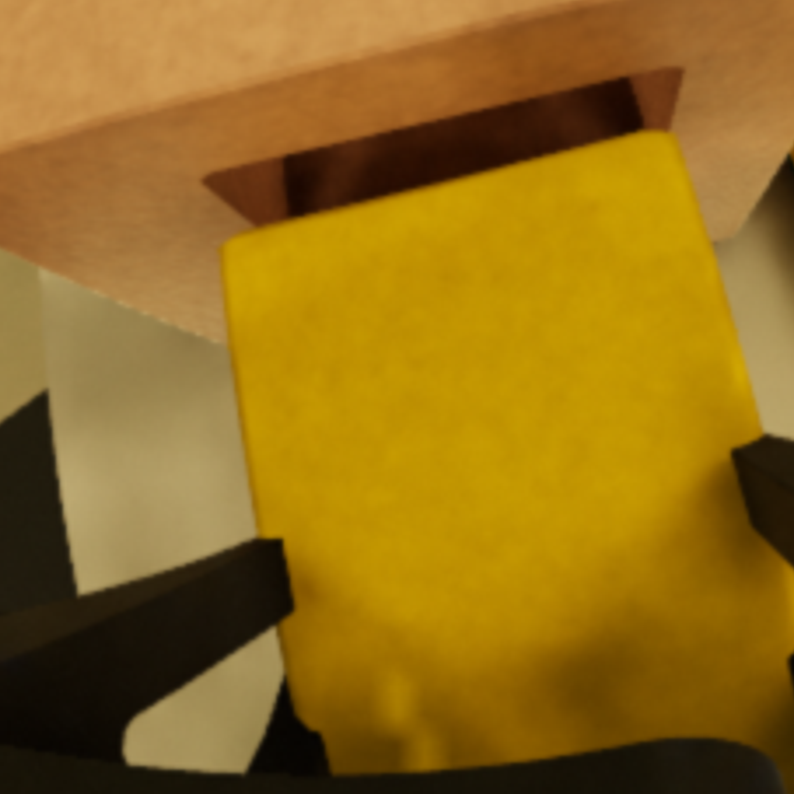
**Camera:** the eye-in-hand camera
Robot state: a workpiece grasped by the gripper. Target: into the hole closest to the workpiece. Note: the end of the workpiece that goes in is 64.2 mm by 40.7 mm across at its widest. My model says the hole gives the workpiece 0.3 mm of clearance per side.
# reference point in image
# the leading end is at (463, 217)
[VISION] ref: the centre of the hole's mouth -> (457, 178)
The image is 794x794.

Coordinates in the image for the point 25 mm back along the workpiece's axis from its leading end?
(496, 379)

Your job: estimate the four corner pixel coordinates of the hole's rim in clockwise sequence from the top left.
(193, 176), (686, 61), (657, 176), (295, 258)

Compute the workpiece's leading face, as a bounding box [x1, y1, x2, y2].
[215, 115, 667, 285]

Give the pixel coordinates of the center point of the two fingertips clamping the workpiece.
(530, 512)

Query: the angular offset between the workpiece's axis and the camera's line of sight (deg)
73

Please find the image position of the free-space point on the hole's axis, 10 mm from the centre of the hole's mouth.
(470, 241)

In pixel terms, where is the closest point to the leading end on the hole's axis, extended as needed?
(463, 204)

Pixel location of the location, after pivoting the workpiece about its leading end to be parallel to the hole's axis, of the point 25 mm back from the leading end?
(497, 378)

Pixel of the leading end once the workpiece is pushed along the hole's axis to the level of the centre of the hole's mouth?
(458, 192)

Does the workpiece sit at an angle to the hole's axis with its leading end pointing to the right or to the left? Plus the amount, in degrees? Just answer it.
0 degrees

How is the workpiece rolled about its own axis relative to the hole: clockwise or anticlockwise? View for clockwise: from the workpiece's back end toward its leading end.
Anticlockwise

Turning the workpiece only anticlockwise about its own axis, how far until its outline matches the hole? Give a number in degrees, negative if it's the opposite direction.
-5

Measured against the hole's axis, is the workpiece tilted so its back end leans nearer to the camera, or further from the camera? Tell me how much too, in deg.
1 degree further

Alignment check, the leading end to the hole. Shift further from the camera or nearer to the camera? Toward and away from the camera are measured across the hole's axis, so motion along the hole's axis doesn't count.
Nearer

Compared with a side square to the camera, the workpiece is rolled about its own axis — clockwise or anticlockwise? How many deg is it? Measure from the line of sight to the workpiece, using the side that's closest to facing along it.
9 degrees anticlockwise
